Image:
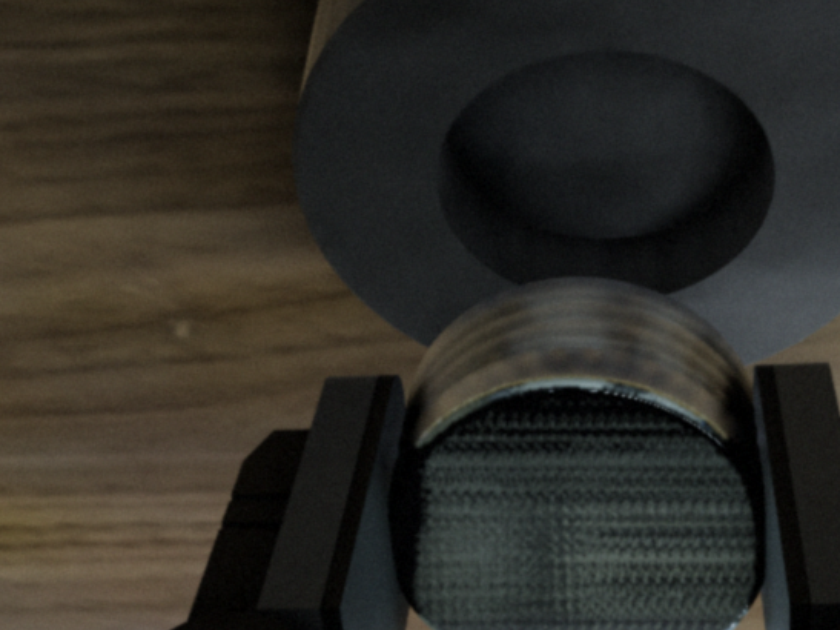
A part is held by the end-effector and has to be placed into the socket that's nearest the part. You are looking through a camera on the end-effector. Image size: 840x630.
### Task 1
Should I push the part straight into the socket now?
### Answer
No. Tilt the part's rear end 16° to the far side, pivoting on its leading end. Move the part 2.0 mm right and 4.9 mm to the near side. Then slide it straight in.
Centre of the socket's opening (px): (604, 185)
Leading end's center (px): (581, 431)
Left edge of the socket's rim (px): (436, 184)
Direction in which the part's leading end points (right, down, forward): [0.09, -0.50, 0.86]
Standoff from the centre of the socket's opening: 31.2 mm
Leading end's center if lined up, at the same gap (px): (602, 399)
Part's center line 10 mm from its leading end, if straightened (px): (579, 511)
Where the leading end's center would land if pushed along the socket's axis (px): (585, 218)
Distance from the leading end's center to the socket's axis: 5.3 mm
